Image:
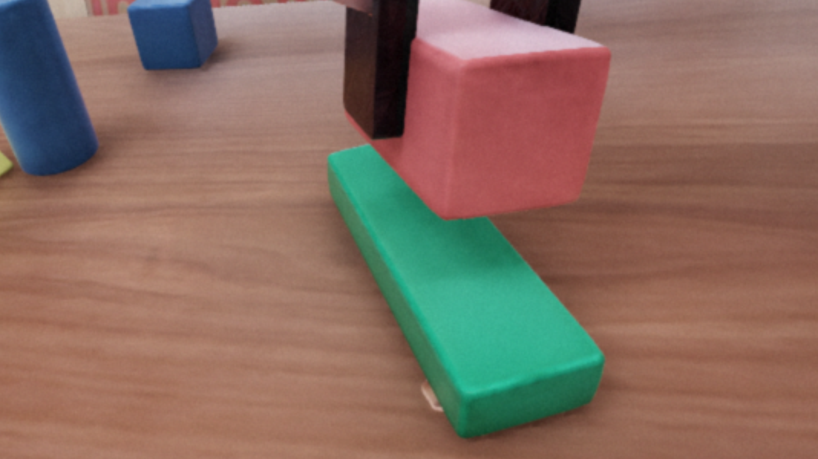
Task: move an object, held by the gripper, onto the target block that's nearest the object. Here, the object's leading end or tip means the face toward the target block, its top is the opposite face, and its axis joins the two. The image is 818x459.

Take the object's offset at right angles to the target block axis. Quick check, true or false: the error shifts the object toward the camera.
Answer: False
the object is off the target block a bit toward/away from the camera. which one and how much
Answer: away, 5.5 mm
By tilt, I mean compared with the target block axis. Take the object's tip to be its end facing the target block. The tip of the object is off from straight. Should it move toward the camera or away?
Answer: away
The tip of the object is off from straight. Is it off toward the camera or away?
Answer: toward
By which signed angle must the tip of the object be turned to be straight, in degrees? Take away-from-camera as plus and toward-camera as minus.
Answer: +9°
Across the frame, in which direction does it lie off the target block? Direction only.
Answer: right
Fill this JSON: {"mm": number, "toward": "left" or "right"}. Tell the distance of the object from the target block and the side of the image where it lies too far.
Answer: {"mm": 1.3, "toward": "right"}
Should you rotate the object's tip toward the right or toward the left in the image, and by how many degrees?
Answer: Toward the right, 4°
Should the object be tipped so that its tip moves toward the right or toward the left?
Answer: Its tip should move toward the right.
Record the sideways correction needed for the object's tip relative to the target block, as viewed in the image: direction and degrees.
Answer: Right, 4°
